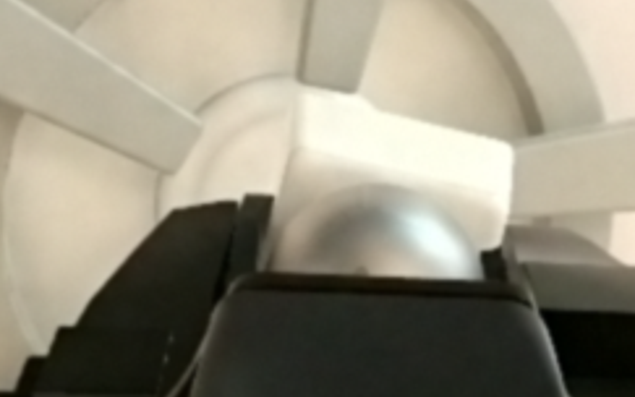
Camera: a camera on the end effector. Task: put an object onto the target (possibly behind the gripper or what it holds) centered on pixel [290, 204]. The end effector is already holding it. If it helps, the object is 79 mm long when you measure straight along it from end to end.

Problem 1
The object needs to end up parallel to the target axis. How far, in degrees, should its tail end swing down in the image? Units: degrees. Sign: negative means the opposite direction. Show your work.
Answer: Leading end at (377, 228)
30 mm back along its center line: (376, 252)
If it were straight, that would be at (422, 255)
The difference has a component of 4.8 px up in the image
At about 7.2 px/mm, that's 4.8 / 7.2 = 0.7 mm
Its tail end leans asin(0.7 / 30) = 1° that way, so its leading end points down in the image
So: +1

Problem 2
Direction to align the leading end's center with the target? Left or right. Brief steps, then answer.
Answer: Leading end at (377, 228), target at (290, 204)
Gap along the axis ≈ 48.4 mm
Pushed straight on, it lands at (324, 195)
Its miss has a component of 33.4 px right
Scale that way ≈ 5.31 px/mm
Offset = 33.4 / 5.31 = 6.3 mm
So: Left

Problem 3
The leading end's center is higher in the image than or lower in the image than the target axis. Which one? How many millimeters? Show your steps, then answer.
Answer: Leading end at (377, 228), target at (290, 204)
Gap along the axis ≈ 48.4 mm
Pushed straight on, it lands at (324, 195)
Its miss has a component of 7.2 px up in the image
Scale that way ≈ 5.33 px/mm
Offset = 7.2 / 5.33 = 1.4 mm
So: Higher, 1.4 mm

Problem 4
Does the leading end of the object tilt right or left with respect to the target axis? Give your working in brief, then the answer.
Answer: Leading end at (377, 228)
30 mm back along its center line: (376, 252)
If it were straight, that would be at (422, 255)
The difference has a component of 45.1 px left
At about 7.05 px/mm, that's 45.1 / 7.05 = 6.4 mm
Its tail end leans asin(6.4 / 30) = 12° that way, so its leading end points right
So: Right

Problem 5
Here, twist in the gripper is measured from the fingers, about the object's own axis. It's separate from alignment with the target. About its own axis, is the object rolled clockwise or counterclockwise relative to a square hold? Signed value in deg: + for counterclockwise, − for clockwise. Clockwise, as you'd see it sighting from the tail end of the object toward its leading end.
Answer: -11
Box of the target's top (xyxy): [196, 111, 382, 296]
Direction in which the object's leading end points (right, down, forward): [-0.10, 0.04, 0.99]
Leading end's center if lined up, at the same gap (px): (338, 238)
